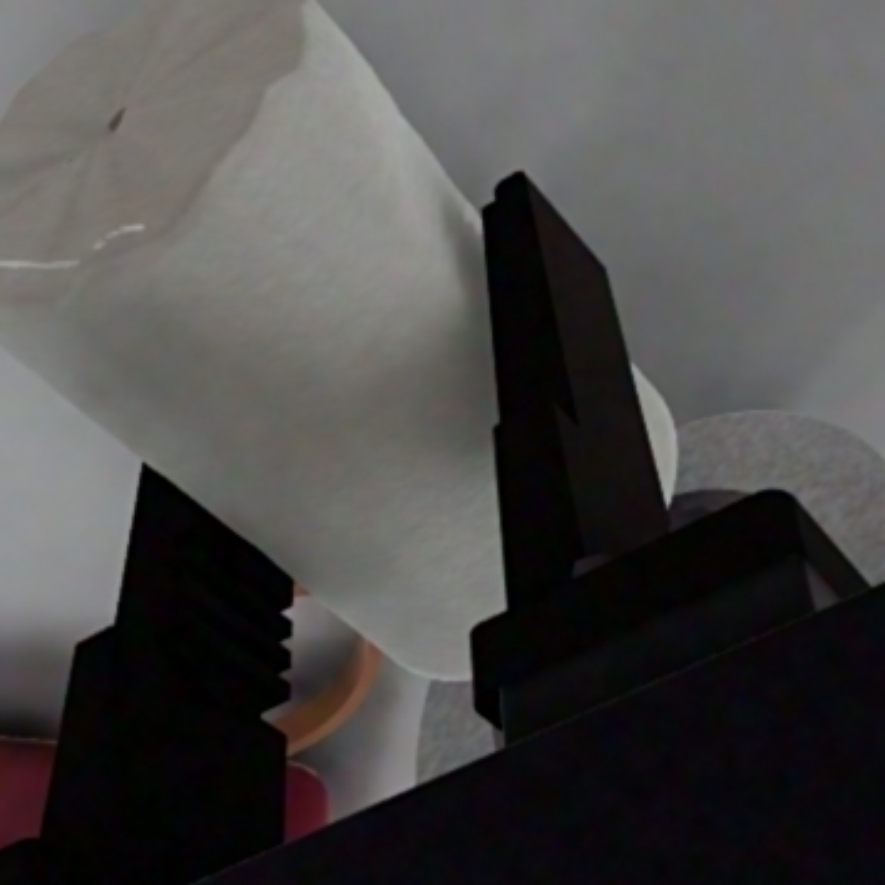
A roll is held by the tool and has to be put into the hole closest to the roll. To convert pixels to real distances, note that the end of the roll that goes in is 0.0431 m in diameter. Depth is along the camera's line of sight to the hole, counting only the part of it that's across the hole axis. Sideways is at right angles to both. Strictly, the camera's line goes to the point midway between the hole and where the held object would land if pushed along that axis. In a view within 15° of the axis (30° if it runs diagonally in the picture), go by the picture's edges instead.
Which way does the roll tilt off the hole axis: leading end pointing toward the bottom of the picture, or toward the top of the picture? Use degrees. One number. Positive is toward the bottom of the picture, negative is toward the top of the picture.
-0.3
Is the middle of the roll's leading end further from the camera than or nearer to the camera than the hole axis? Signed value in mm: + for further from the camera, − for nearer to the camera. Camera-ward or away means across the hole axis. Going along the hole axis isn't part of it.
-0.1
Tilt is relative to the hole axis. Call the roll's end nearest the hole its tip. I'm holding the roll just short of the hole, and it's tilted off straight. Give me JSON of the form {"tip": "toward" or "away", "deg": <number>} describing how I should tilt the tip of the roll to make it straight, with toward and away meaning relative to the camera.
{"tip": "toward", "deg": 5.2}
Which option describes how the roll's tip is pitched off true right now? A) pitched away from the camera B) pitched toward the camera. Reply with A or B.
A
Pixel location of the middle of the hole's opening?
[645, 644]
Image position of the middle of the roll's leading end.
[518, 518]
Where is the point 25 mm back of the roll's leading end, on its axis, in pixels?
[387, 393]
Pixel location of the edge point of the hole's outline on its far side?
[562, 564]
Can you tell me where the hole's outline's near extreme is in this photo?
[745, 741]
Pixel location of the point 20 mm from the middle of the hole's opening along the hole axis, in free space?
[552, 554]
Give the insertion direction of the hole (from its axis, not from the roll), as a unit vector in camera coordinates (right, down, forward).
[0.59, 0.59, 0.56]
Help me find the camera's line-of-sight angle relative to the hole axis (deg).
49.4
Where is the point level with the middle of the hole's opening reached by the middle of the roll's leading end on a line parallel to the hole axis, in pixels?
[647, 643]
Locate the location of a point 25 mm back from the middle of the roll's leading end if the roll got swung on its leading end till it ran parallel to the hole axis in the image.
[380, 384]
